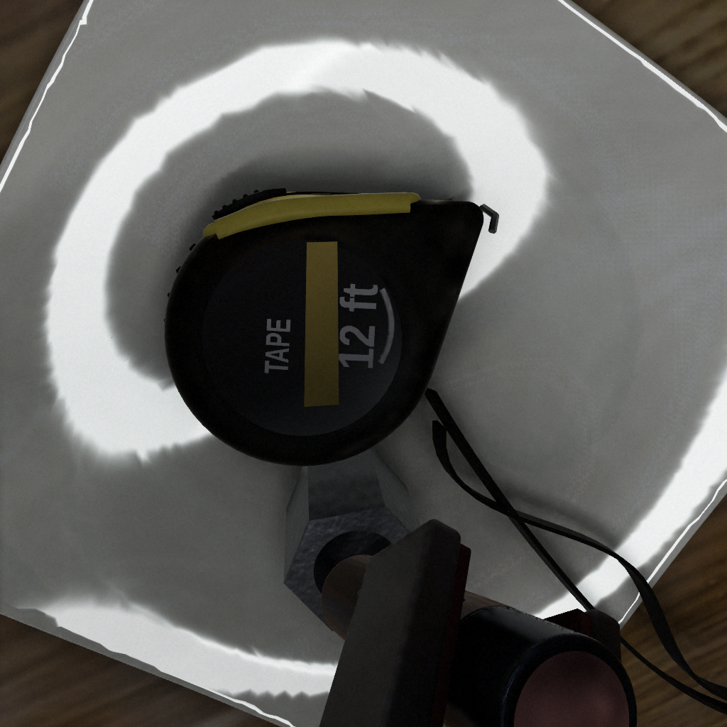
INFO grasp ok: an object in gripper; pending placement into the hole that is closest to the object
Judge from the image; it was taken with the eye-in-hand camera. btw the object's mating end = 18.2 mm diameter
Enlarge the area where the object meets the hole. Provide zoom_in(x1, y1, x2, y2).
zoom_in(200, 367, 560, 727)
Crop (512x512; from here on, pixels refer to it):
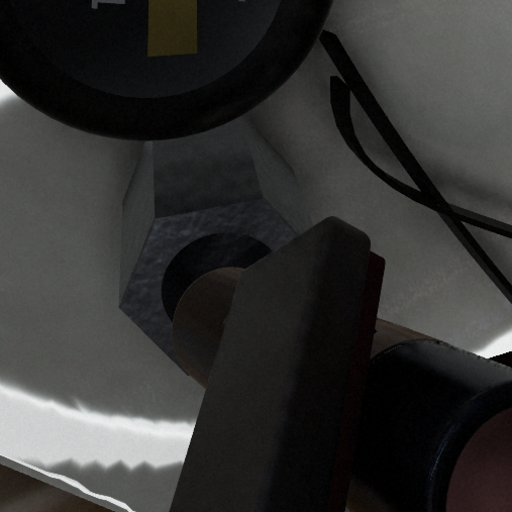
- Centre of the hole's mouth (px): [224, 289]
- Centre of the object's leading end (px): [226, 325]
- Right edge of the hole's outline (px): [286, 278]
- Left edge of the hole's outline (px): [161, 299]
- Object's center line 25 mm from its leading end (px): [285, 361]
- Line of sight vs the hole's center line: 33°
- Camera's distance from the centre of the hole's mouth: 16.5 cm
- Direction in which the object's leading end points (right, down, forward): [-0.32, 0.14, 0.94]
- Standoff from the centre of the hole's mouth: 11 mm
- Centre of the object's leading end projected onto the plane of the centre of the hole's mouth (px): [220, 286]
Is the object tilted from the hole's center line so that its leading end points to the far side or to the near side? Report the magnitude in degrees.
Far side, 21°
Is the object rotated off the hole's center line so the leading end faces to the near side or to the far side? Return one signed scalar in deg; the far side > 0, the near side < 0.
21
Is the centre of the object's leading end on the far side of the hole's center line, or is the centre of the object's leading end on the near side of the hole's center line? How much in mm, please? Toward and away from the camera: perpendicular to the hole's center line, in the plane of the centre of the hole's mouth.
Near side, 1 mm
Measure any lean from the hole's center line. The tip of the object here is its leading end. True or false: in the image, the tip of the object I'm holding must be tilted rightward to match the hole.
True
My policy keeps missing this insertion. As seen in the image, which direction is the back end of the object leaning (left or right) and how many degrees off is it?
Right, 16 degrees
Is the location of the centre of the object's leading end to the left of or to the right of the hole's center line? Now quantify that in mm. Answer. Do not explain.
Left, 1 mm
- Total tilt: 27°
